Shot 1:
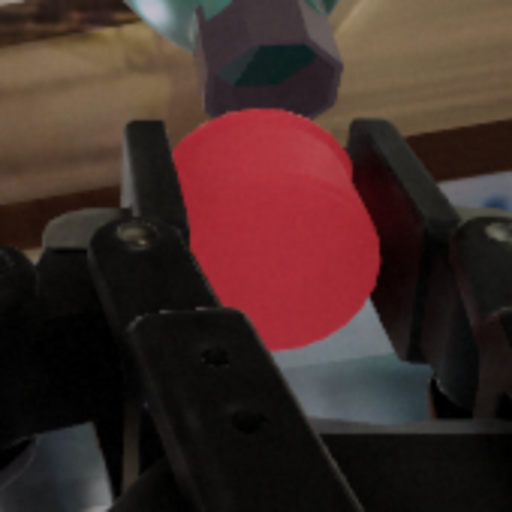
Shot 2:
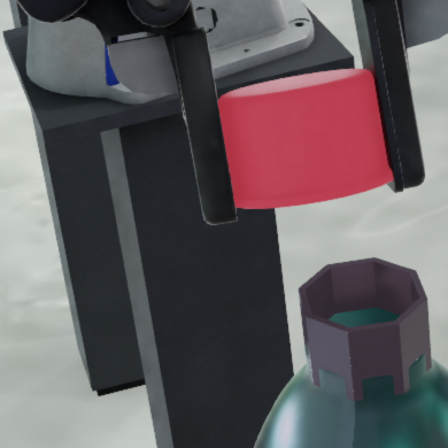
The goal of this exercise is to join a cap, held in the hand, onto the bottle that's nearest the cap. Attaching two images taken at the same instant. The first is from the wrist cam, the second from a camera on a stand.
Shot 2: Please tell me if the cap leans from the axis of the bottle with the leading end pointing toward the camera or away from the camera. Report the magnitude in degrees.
Toward, 21°
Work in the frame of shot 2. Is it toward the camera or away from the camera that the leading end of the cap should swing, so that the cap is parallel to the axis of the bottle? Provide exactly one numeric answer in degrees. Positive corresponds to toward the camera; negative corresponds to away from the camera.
-21
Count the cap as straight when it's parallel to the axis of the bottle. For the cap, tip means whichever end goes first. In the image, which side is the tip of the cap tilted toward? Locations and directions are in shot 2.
Right
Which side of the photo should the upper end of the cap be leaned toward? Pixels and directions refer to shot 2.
The right.
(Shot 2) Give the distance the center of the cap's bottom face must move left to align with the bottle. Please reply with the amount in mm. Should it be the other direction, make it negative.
-7.7
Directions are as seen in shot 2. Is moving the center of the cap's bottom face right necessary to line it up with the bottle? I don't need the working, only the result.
Yes
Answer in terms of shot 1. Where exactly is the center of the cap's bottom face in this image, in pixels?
[254, 199]
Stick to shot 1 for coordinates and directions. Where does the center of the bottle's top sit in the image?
[271, 89]
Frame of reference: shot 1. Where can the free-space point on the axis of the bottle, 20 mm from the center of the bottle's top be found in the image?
[294, 172]
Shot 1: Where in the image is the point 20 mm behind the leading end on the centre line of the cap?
[277, 267]
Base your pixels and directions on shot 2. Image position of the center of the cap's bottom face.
[312, 189]
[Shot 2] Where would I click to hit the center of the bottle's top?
[360, 292]
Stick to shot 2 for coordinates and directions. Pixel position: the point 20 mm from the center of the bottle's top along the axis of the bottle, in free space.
[354, 208]
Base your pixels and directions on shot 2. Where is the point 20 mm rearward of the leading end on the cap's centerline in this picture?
[294, 87]
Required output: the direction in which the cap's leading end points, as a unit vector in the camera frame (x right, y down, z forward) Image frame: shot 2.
[0.19, 0.97, 0.13]
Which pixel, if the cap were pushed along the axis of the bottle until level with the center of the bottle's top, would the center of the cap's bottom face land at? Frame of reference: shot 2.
[322, 297]
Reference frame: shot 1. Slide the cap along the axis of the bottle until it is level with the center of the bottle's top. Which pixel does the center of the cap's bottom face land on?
[229, 90]
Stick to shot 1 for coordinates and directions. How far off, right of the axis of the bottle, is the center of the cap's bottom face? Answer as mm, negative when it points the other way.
-7.4
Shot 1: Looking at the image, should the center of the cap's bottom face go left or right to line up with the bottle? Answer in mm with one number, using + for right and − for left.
+7.4
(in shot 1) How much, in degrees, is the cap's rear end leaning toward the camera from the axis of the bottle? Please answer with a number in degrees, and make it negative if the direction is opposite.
+21
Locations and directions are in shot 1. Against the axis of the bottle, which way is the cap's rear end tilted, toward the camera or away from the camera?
Toward
